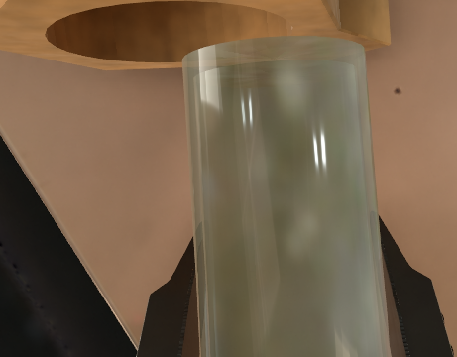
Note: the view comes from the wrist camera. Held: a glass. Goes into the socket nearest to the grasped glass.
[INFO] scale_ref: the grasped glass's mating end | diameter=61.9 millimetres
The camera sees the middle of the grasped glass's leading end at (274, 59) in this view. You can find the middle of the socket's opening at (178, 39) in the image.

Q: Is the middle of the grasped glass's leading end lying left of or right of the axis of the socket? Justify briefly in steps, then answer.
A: Leading end at (274, 59), socket at (178, 39)
Gap along the axis ≈ 3.3 mm
Pushed straight in, it lands at (273, 48)
Its miss has a component of 92.9 px right
Scale that way ≈ 3.3 px/mm
Offset = 92.9 / 3.3 = 28.2 mm
Final answer: Right
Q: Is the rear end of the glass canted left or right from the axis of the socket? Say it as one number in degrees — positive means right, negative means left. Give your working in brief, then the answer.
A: Leading end at (274, 59)
50 mm back along its center line: (285, 206)
If it were straight, that would be at (288, 206)
The difference has a component of 3.1 px left
At about 2.87 px/mm, that's 3.1 / 2.87 = 1.1 mm
Its rear end leans asin(1.1 / 50) = 1° that way, so its leading end points right
Final answer: -1
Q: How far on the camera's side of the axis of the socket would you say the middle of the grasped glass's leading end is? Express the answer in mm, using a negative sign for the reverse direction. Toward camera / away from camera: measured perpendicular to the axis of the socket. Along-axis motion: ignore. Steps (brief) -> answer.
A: Leading end at (274, 59), socket at (178, 39)
Gap along the axis ≈ 3.3 mm
Pushed straight in, it lands at (273, 48)
Its miss has a component of 14.8 px farther from the camera
Scale that way ≈ 0.76 px/mm
Offset = 14.8 / 0.76 = 19.5 mm
Final answer: -19.5
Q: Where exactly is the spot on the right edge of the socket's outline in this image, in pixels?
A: (292, 33)
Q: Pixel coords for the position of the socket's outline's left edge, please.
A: (56, 46)
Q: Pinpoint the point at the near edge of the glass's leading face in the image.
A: (283, 35)
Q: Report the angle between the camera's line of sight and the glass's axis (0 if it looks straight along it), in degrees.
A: 79°
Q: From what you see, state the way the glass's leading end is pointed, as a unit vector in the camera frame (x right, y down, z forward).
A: [-0.07, -0.99, -0.09]
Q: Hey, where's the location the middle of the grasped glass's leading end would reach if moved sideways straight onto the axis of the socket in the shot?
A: (179, 52)
